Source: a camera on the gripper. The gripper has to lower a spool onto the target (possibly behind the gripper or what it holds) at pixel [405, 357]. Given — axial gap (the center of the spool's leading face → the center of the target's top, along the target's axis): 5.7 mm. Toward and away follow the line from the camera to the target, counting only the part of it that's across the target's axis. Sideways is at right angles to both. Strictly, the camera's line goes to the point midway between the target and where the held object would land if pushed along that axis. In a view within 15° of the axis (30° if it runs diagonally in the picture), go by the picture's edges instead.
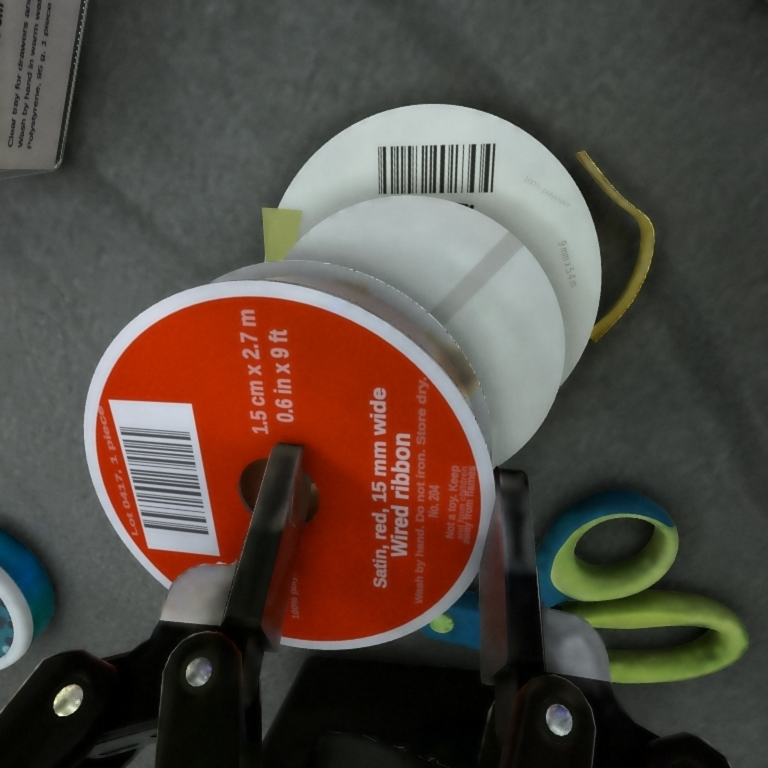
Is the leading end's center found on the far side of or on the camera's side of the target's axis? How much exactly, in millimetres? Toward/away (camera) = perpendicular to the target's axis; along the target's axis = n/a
Far side, 32.7 mm
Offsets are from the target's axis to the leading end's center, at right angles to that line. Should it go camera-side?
Yes.
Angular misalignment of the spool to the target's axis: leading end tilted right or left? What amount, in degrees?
Right, 1°
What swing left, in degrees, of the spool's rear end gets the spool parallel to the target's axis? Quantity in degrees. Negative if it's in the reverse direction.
-1
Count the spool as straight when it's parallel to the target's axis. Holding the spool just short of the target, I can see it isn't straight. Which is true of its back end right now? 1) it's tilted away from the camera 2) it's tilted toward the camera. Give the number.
1
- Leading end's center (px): (311, 441)
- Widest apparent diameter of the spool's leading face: 359 px
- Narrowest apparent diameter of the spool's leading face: 301 px
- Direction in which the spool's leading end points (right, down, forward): [0.18, -0.39, 0.91]
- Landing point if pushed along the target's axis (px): (316, 432)
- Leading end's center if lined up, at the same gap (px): (403, 363)
